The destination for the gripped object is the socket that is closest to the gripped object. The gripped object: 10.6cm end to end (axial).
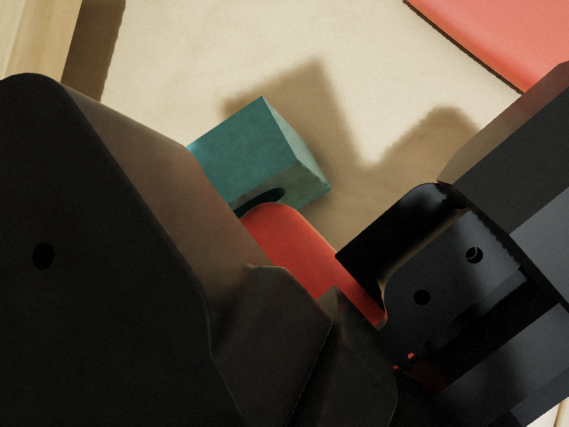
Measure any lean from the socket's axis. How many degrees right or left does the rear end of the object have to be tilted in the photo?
9° left.
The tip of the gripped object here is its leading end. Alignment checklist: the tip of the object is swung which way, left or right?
left
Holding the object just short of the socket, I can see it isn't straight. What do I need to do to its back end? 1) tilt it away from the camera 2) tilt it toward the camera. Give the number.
1
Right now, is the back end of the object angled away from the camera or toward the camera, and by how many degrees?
Toward the camera, 7 degrees
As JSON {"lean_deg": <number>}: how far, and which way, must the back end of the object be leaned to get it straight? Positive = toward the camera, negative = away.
{"lean_deg": -7}
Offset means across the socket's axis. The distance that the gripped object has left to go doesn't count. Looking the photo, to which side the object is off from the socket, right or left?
Left
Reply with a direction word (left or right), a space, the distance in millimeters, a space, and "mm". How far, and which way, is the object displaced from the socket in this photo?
left 1 mm
